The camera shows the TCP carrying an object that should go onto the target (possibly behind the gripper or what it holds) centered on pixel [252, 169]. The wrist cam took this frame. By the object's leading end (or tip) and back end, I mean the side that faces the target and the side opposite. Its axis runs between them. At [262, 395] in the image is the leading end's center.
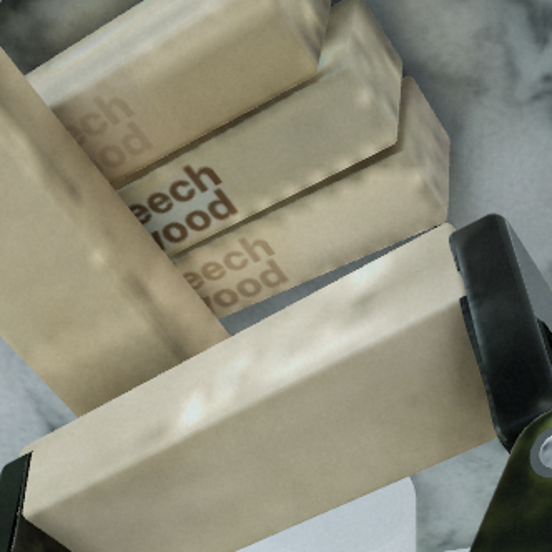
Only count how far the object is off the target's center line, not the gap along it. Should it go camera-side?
Yes.

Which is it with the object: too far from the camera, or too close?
Too far from the camera, 22.9 mm.

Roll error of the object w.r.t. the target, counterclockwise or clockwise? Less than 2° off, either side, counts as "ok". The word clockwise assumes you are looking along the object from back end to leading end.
ok

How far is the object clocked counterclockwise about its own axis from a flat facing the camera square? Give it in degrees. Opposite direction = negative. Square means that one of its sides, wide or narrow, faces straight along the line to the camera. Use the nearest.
34

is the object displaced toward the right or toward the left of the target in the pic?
toward the right

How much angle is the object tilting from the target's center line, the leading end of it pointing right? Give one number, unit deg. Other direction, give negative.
-8
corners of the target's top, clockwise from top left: [115, 190], [347, 63], [400, 145], [172, 258]
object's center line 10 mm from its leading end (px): [263, 445]
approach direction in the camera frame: [0.15, -0.67, 0.73]
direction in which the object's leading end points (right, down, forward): [0.01, -0.69, 0.73]

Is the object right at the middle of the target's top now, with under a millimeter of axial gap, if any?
no
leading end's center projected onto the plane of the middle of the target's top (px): [280, 296]
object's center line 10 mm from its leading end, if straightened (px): [253, 443]
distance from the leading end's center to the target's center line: 24.4 mm
